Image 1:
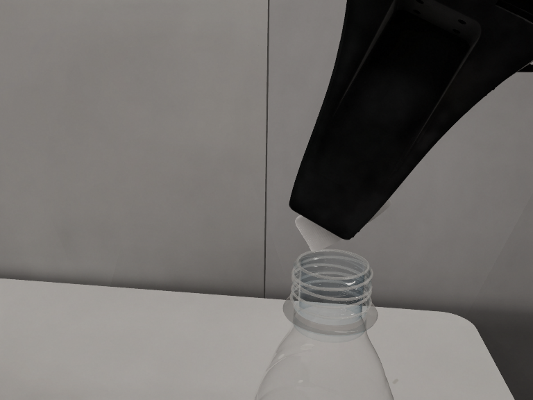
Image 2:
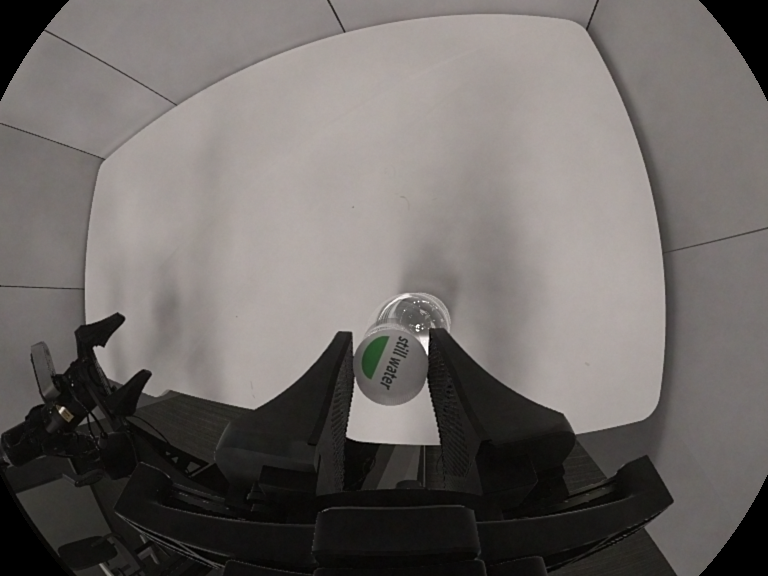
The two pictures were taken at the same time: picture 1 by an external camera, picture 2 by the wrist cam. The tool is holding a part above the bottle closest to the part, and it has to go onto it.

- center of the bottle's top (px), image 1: x=332, y=262
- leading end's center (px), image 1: x=350, y=226
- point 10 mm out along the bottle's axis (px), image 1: x=334, y=234
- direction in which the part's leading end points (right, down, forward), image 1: [0.53, 0.85, -0.02]
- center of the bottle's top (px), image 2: x=383, y=354
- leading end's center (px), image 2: x=390, y=371
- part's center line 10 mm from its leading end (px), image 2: x=390, y=363
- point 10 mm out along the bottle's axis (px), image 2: x=378, y=358
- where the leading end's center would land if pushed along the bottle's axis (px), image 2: x=395, y=365
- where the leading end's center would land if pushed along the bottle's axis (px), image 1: x=348, y=257

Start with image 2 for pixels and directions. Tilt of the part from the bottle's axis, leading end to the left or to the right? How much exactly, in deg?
9 degrees left

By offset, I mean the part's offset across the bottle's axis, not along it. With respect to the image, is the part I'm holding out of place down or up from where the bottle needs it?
down

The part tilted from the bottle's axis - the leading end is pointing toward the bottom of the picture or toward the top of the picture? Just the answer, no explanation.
down

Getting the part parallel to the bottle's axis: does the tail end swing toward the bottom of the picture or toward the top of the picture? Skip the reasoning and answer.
down

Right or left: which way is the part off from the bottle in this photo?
It's off to the right.

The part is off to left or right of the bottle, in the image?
Right

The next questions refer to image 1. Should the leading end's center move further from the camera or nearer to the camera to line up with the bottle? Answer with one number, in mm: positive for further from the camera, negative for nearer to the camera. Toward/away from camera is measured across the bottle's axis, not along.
-6

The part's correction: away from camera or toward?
Toward the camera.
